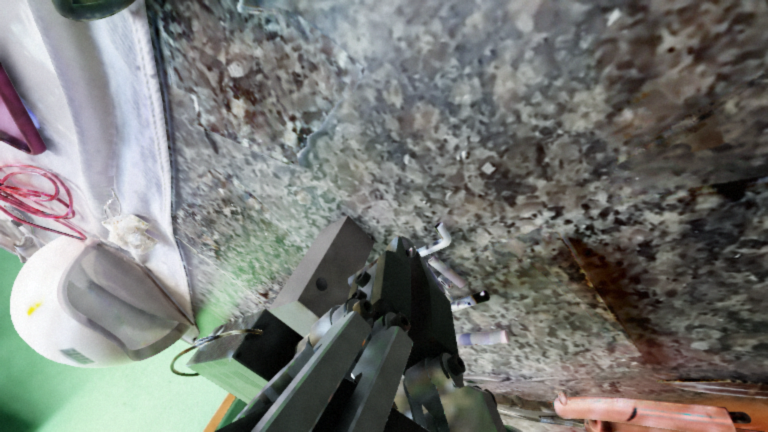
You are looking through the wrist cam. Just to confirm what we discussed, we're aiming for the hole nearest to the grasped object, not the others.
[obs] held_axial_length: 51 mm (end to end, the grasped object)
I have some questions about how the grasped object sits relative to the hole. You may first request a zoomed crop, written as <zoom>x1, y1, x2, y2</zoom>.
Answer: <zoom>290, 240, 390, 340</zoom>
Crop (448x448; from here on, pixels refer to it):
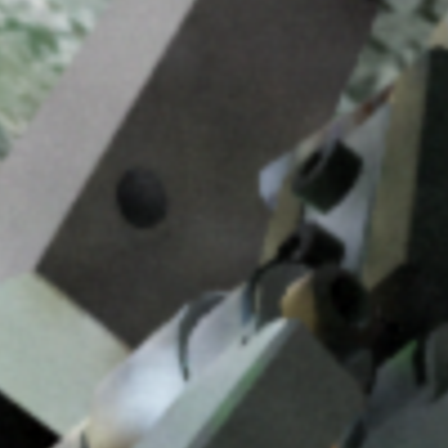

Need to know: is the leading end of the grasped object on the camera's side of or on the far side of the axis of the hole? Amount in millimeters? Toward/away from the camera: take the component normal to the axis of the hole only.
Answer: 11 mm to the far side

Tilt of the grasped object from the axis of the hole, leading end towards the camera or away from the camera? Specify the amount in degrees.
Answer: Unclear from this view: somewhere between 12° towards and 19° away. A closer look or another angle would help.

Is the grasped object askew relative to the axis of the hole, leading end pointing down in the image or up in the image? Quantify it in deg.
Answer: Can't tell exactly from this view: somewhere between 6° down and 37° down. I'd look again from closer, or from another side.
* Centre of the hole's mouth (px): (142, 197)
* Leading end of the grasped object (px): (279, 190)
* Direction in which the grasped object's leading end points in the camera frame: [-0.63, 0.51, 0.58]
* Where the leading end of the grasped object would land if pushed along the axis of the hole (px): (215, 212)
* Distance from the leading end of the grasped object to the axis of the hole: 12 mm
